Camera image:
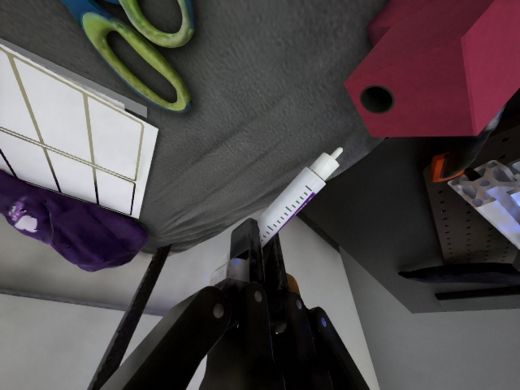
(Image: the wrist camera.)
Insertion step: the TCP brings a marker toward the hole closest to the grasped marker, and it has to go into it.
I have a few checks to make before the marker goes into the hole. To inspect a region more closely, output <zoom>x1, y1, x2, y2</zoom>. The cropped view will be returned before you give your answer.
<zoom>220, 10, 440, 230</zoom>
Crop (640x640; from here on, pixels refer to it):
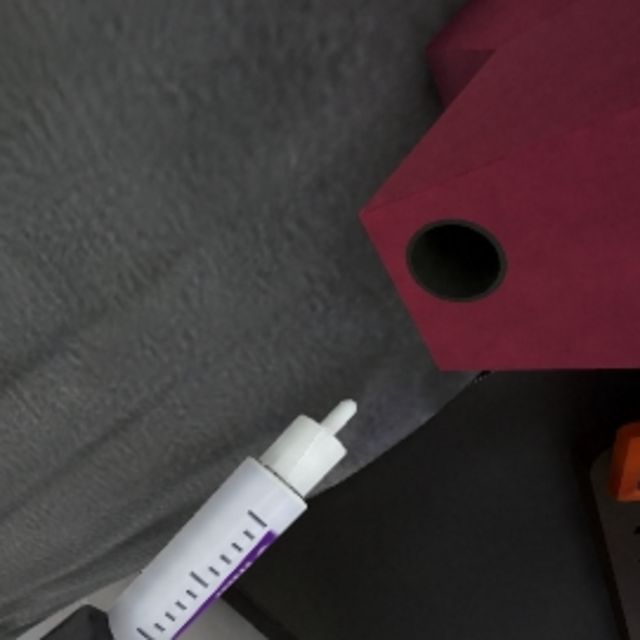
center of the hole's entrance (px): [452, 263]
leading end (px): [353, 401]
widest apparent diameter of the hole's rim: 90 px
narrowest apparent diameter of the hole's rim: 72 px
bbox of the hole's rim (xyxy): [411, 224, 500, 298]
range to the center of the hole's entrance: 11.9 cm
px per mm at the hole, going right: 5.5
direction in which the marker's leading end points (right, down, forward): [0.64, -0.73, -0.25]
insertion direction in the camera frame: [0.65, -0.76, -0.03]
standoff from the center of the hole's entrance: 0.0316 m
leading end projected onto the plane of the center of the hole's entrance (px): [465, 270]
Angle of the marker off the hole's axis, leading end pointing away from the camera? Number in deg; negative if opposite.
-12
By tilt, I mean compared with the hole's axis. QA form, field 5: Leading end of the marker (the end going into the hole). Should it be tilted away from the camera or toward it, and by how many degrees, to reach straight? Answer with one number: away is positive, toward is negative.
12°
